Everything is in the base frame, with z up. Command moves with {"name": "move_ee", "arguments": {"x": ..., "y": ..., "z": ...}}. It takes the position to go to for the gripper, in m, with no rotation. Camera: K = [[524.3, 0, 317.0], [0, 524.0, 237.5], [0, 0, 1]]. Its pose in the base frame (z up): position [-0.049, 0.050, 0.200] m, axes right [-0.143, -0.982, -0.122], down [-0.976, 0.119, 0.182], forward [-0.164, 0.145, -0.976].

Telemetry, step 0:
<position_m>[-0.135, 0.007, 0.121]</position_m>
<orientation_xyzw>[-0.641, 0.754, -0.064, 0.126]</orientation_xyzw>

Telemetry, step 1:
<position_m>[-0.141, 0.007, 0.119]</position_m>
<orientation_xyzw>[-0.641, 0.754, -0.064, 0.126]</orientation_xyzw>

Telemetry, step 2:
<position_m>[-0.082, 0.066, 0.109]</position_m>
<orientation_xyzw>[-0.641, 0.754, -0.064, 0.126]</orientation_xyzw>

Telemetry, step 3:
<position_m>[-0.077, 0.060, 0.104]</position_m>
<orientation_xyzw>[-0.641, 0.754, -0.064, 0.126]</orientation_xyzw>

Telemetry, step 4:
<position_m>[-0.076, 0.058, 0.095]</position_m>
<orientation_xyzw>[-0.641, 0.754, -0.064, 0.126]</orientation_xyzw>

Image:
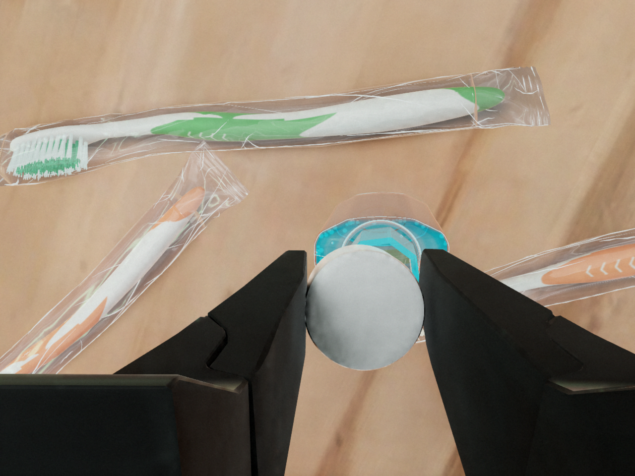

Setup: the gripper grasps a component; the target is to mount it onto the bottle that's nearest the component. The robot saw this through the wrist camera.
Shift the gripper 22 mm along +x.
{"name": "move_ee", "arguments": {"x": -0.054, "y": 0.058, "z": 0.095}}

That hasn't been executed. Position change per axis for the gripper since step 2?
[0.006, -0.008, -0.014]
